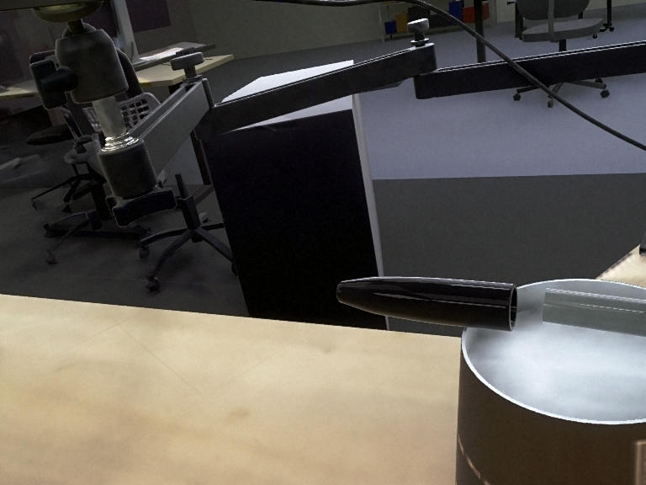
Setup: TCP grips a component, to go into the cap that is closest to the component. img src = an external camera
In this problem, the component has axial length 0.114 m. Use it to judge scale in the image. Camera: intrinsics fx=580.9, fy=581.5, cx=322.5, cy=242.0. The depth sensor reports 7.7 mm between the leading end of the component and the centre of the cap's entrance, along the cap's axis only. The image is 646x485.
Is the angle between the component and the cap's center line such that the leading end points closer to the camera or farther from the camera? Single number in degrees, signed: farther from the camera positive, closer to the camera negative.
-3
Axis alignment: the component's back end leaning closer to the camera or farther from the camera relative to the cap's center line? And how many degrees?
3° farther
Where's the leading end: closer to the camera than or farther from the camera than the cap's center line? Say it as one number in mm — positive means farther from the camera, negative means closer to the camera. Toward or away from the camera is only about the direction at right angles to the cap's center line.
-0.7
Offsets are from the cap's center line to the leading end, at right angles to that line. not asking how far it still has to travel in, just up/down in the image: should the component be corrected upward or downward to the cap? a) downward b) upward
a
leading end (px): (544, 304)
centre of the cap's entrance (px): (513, 307)
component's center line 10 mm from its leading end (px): (587, 310)
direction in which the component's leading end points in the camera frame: [-0.91, -0.10, 0.41]
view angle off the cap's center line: 81°
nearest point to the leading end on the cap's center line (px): (544, 310)
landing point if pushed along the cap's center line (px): (513, 301)
